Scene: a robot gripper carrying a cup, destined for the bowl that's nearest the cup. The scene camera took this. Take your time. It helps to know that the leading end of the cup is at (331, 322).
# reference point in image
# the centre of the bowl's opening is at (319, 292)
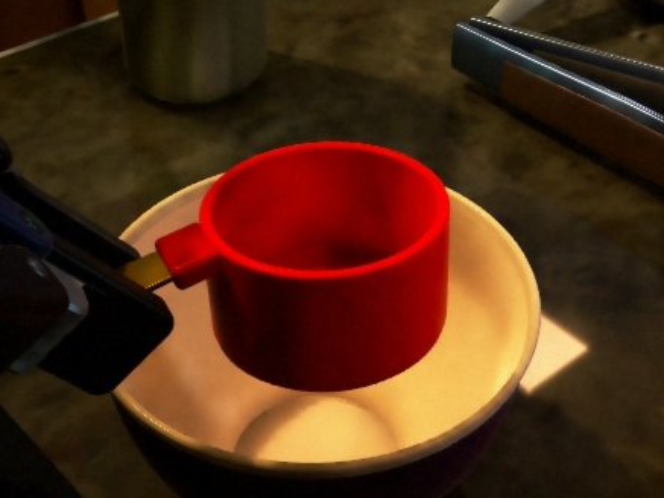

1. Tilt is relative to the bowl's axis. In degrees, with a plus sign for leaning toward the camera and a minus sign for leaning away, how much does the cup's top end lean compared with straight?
-6°

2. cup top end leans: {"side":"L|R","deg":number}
{"side":"L","deg":3}

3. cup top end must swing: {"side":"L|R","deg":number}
{"side":"R","deg":3}

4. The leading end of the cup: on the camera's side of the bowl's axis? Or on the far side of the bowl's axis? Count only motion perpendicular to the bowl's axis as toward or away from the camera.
Camera's side

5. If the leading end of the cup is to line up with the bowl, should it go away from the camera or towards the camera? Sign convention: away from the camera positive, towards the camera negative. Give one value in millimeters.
32.4
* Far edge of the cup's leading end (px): (332, 257)
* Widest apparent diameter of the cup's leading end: 224 px
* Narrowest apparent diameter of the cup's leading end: 138 px
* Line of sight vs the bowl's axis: 47 deg
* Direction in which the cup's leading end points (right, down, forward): [-0.02, 0.87, 0.50]
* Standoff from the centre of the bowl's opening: 20.8 mm
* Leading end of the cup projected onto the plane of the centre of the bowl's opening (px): (329, 386)
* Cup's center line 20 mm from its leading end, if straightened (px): (332, 255)
